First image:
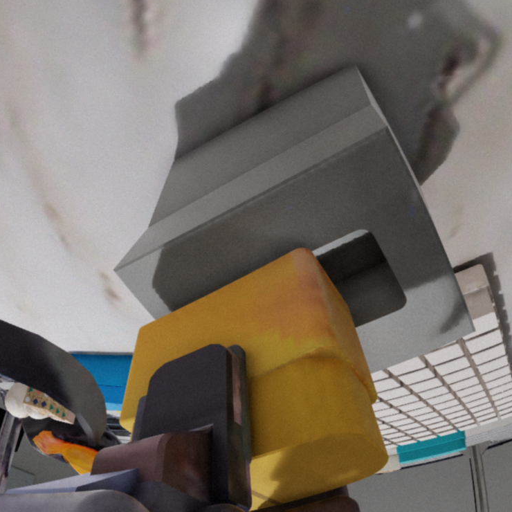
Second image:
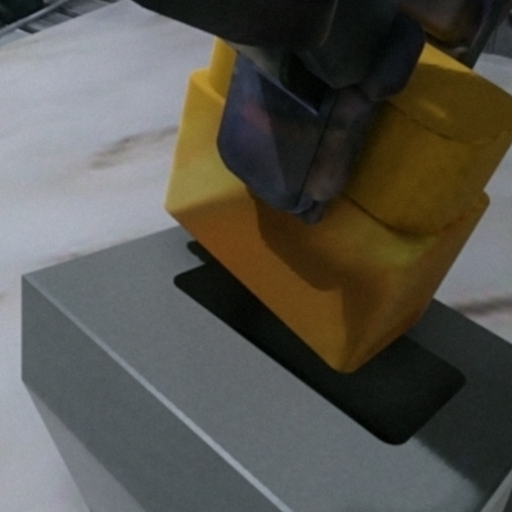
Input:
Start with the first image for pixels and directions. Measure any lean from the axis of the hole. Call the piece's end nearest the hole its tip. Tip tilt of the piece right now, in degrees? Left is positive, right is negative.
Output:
+12°
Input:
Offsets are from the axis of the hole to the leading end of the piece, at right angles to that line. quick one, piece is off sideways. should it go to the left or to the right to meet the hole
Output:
to the right
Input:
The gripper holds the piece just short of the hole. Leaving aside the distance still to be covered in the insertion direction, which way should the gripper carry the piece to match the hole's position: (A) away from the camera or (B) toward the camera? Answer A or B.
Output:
B
